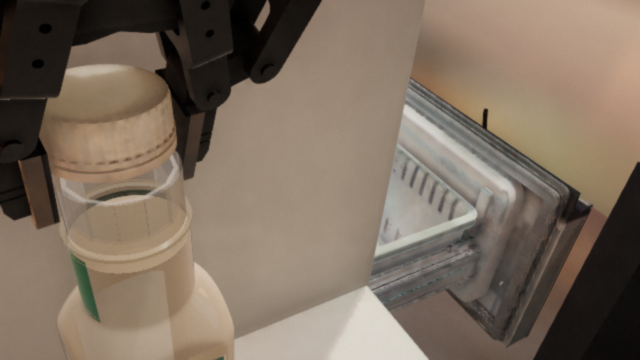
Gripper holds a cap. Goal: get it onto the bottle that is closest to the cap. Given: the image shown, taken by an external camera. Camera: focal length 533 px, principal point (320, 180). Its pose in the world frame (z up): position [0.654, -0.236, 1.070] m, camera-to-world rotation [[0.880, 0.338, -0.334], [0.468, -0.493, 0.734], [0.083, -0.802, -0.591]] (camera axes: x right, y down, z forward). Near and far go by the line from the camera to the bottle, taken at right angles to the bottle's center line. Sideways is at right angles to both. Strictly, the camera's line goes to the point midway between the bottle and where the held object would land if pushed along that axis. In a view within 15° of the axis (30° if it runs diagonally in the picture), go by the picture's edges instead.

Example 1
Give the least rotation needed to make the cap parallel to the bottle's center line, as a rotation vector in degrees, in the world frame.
[1, 1, 0]

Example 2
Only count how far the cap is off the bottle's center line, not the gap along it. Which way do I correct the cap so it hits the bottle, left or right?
right

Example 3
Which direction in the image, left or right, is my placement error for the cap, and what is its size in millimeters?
Left, 2 mm

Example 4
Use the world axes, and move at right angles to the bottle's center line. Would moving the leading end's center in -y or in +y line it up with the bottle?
-y

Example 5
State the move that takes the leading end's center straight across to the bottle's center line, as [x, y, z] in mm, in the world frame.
[4.8, -1.8, 0.0]

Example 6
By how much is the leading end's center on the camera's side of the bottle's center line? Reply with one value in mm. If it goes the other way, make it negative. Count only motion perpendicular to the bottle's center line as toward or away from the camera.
-5
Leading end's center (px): (109, 145)
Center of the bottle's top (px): (119, 169)
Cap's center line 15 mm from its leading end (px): (101, 102)
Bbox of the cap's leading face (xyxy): [37, 114, 176, 183]
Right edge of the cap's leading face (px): (176, 136)
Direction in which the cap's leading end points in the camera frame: [-0.07, 0.81, 0.58]
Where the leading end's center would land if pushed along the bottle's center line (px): (112, 161)
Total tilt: 1°
